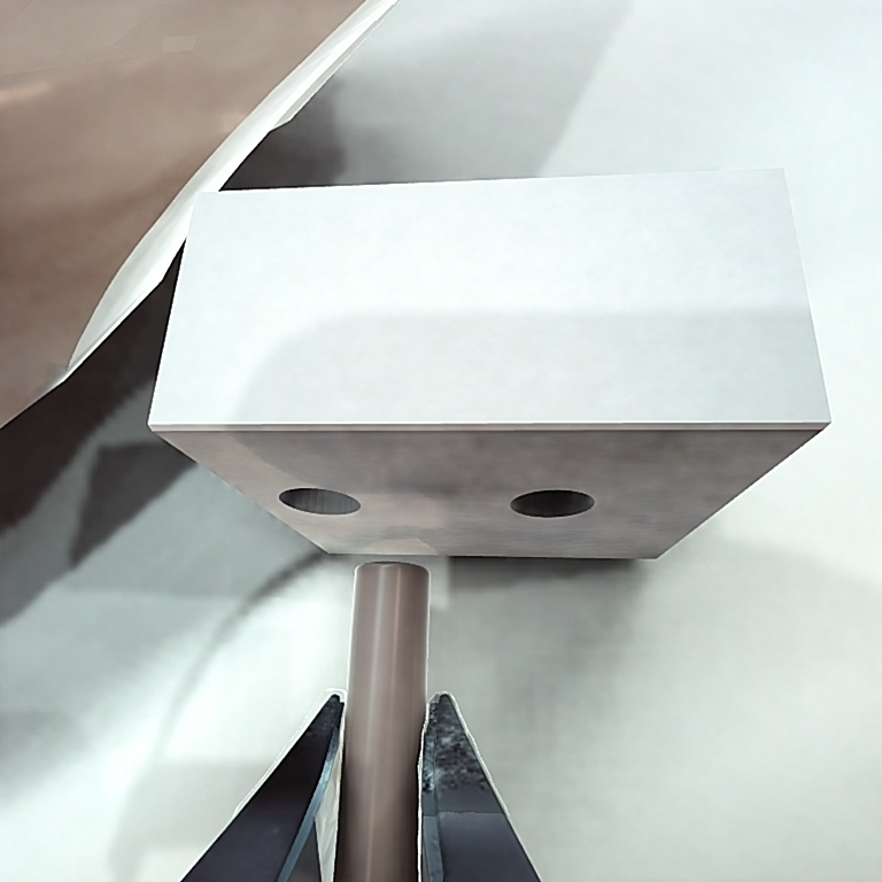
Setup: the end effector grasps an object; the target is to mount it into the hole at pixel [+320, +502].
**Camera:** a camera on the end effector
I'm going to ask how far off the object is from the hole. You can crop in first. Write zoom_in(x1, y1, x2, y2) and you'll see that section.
zoom_in(110, 362, 630, 882)
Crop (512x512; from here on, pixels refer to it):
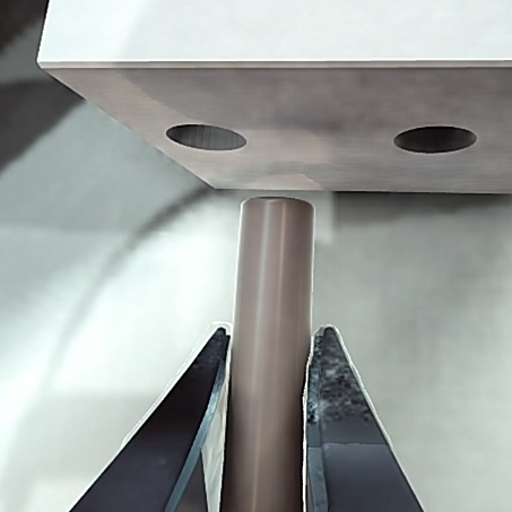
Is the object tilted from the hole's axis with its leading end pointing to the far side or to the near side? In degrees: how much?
0°
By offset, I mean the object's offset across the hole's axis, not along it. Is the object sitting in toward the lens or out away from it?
in
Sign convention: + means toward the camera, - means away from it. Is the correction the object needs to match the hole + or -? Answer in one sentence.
The correction is -.
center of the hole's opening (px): (206, 138)
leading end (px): (278, 203)
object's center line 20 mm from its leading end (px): (272, 335)
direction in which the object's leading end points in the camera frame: [0.02, -0.94, 0.34]
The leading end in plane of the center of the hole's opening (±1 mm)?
no
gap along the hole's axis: 11.6 mm
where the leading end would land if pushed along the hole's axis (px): (282, 134)
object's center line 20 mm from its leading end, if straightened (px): (270, 335)
